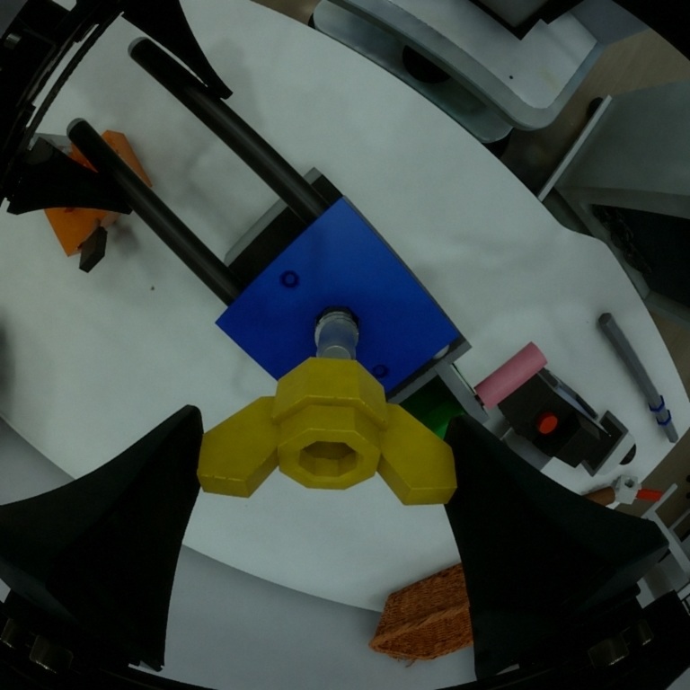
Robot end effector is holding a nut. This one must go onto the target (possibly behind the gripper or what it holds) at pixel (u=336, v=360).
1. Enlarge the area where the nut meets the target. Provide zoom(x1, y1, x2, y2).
zoom(240, 280, 460, 500)
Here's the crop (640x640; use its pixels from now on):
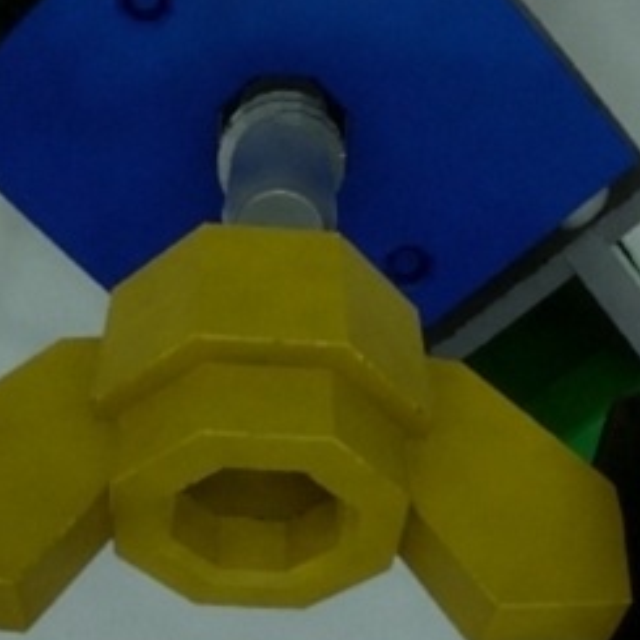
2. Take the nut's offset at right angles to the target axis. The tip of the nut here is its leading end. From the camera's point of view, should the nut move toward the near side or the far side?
Toward the near side.
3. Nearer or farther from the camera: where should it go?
nearer
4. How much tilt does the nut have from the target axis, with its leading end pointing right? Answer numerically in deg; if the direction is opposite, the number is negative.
-1
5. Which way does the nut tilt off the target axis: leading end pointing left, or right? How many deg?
Left, 1 degree
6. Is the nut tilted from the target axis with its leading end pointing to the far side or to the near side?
Near side
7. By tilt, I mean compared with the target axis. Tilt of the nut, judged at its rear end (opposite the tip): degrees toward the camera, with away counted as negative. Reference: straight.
-10°
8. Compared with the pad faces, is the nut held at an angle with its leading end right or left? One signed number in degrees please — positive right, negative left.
1
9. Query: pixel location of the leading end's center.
(261, 344)
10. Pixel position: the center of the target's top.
(279, 232)
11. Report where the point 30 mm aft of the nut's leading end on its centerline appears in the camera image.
(256, 557)
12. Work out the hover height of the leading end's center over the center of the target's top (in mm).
24.8 mm
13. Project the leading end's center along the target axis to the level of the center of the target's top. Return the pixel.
(266, 246)
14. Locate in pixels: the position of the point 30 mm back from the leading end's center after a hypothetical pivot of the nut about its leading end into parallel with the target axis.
(252, 520)
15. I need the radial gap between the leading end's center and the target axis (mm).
2.9 mm
